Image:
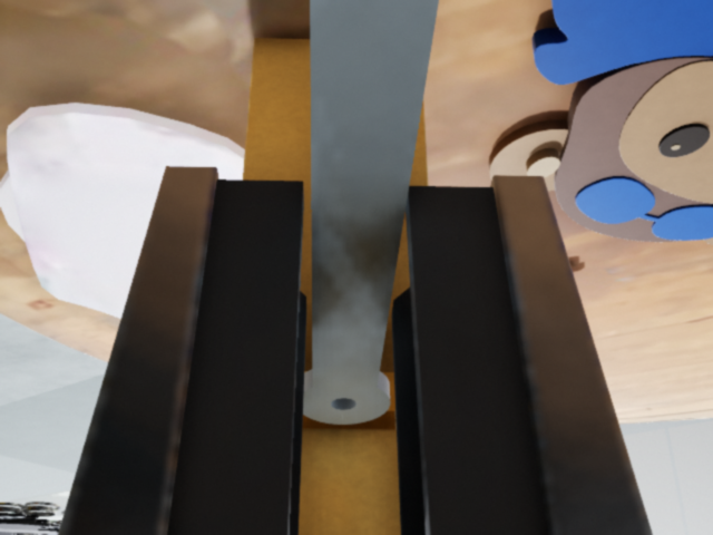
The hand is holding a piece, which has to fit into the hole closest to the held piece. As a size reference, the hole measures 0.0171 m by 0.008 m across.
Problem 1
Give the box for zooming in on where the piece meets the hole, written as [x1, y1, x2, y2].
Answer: [160, 225, 470, 535]
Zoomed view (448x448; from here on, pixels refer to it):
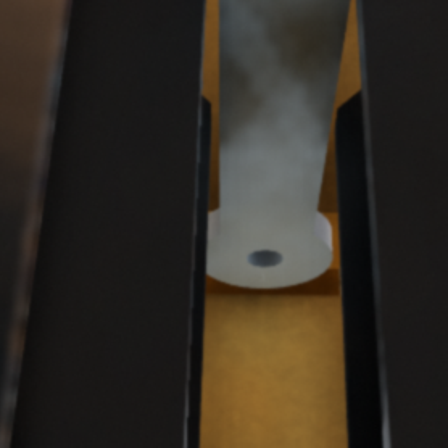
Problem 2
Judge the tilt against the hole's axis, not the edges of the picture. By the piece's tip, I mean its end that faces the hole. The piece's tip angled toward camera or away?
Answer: toward
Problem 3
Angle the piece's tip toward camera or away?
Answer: away
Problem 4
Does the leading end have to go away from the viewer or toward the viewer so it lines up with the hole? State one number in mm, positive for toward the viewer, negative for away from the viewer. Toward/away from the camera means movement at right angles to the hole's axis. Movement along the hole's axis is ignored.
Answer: -2.9
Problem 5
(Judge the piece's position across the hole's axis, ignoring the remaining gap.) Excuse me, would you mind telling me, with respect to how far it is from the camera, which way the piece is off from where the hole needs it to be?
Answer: Too near the camera
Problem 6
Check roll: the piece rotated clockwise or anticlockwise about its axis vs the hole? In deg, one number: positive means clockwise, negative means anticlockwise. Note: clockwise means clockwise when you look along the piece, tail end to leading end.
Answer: -1
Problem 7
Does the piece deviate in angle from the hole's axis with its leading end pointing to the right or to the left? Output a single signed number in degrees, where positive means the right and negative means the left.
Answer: 0
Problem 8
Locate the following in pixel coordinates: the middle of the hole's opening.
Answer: [263, 252]
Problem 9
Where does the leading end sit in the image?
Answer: [262, 275]
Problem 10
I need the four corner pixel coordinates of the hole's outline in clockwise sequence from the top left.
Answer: [172, 210], [353, 213], [356, 295], [168, 293]
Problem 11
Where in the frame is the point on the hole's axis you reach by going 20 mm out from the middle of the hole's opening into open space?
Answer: [268, 168]
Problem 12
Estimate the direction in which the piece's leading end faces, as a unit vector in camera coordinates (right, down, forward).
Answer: [-0.05, 0.60, 0.80]
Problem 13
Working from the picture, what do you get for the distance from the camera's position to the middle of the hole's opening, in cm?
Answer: 10.7 cm
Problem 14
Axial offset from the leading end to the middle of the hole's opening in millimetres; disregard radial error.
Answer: 2.3 mm
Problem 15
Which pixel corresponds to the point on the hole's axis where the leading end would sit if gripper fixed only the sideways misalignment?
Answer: [263, 244]
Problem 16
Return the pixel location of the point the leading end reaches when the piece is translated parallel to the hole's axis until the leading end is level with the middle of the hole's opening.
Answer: [261, 283]
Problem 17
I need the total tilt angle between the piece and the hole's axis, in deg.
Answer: 8
